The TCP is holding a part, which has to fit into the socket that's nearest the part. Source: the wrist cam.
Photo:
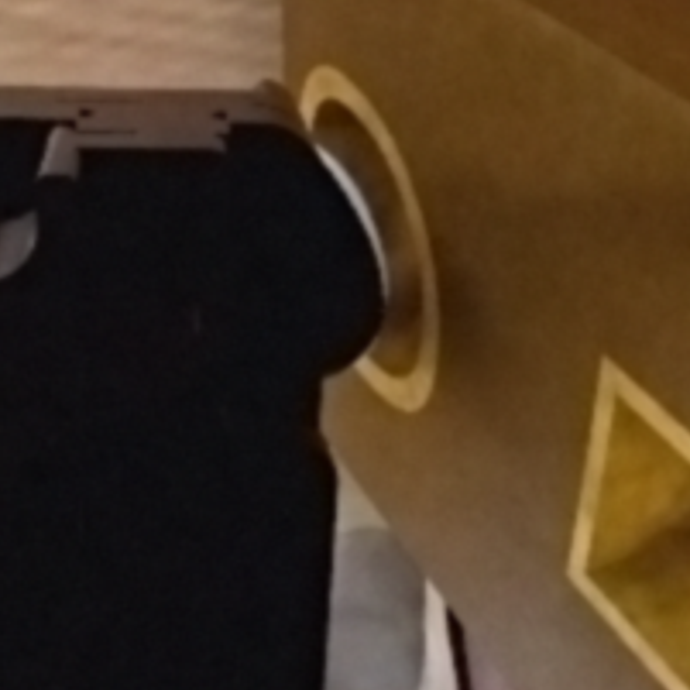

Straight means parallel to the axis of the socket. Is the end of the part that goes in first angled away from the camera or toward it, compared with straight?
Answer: away
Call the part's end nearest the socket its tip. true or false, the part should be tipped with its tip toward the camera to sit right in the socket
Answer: true
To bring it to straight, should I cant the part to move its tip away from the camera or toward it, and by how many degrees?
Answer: Tip toward the camera, 20°
